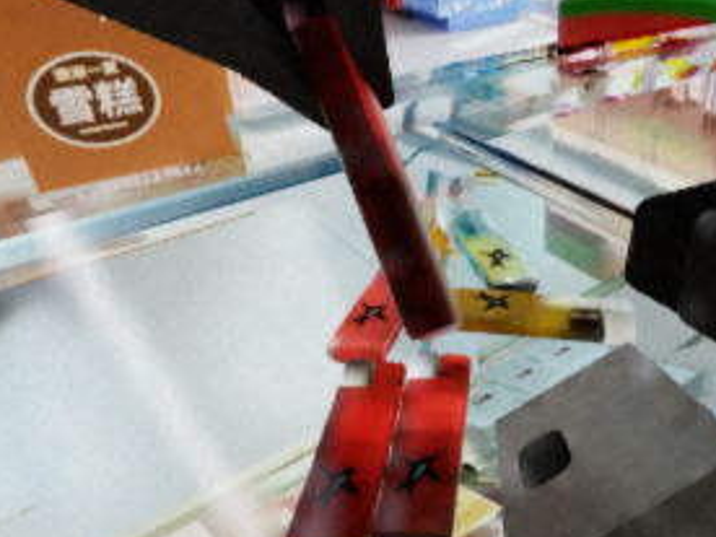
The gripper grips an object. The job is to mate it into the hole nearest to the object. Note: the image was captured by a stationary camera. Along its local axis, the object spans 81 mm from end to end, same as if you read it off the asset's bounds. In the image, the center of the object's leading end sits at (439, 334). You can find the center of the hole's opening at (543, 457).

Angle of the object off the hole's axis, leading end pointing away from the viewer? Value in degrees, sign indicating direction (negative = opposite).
-11
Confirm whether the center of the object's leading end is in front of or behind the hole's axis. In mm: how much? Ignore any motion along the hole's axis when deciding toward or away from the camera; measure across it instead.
Behind, 5.4 mm
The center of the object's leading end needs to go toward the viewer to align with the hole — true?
Yes
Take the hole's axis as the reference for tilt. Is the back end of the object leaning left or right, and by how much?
Right, 10°
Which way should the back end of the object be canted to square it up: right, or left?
It should be canted left.
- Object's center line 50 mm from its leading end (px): (353, 109)
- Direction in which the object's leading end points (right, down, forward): [0.37, 0.93, -0.08]
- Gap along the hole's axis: 31.2 mm
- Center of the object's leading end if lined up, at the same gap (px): (462, 324)
